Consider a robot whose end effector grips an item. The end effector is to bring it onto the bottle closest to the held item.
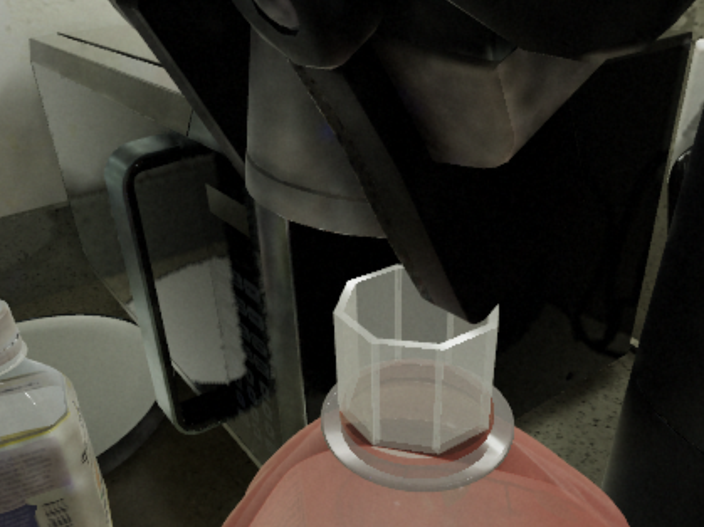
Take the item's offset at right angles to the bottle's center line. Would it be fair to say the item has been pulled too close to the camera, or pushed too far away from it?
pulled
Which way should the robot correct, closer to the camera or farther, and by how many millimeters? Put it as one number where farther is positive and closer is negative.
+7 mm
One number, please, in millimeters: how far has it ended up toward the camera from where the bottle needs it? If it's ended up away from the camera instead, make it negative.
+7 mm
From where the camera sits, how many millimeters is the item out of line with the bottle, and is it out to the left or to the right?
7 mm, to the left
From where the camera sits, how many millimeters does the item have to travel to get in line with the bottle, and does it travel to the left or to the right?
7 mm, to the right
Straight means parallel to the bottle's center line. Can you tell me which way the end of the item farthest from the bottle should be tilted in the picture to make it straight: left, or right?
Left
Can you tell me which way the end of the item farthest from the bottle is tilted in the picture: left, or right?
Right
